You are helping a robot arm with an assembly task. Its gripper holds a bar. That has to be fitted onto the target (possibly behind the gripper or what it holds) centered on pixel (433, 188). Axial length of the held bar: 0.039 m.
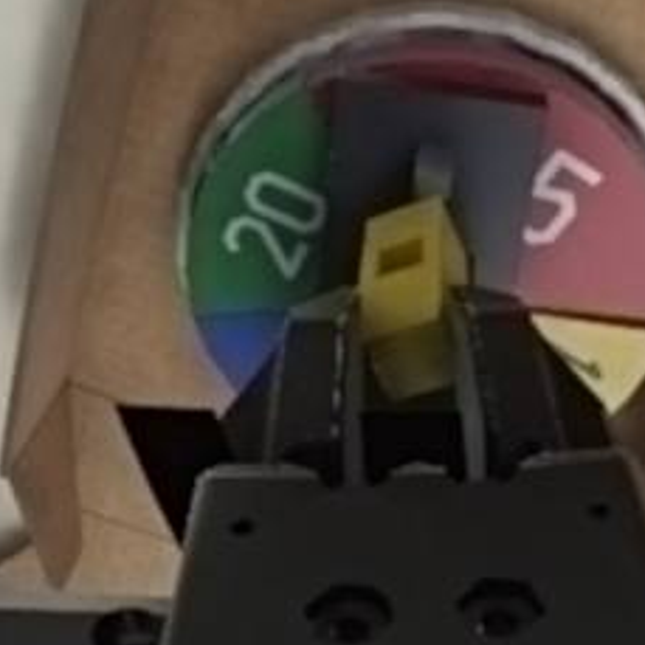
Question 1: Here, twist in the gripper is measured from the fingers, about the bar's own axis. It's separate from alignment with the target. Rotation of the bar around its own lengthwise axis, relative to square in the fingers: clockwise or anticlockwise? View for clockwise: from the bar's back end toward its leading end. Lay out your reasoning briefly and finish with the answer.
Across its leading end, its midline runs from (381, 251) to (452, 226)
Square in the fingers, that would run from (378, 240) to (455, 238)
So it's rolled about 20° anticlockwise
Answer: anticlockwise
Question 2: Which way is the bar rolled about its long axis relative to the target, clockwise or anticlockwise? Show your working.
Across its leading end, its midline runs from (381, 251) to (452, 226)
Matched to the target, that would run from (378, 234) to (454, 244)
So it's rolled about 30° anticlockwise
Answer: anticlockwise
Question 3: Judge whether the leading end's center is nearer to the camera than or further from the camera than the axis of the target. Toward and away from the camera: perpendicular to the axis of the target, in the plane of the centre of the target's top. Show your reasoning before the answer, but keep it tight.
Leading end at (416, 239), target at (433, 188)
Gap along the axis ≈ 2.9 mm
Pushed straight on, it lands at (417, 232)
Its miss has a component of 45.1 px further from the camera
Scale that way ≈ 4.87 px/mm
Offset = 45.1 / 4.87 = 9.3 mm
Answer: further
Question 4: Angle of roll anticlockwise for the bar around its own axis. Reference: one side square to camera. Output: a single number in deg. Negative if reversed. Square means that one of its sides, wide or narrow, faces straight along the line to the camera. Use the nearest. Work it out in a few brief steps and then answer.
Across its leading end, its midline runs from (381, 251) to (452, 226)
Square to the camera, that would run from (378, 238) to (455, 239)
So it's rolled about 23° anticlockwise
Answer: 23
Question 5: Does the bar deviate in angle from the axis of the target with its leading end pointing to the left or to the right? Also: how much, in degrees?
left, 2°
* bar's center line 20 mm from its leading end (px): (415, 296)
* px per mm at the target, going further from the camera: 5.0
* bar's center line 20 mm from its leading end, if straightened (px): (411, 296)
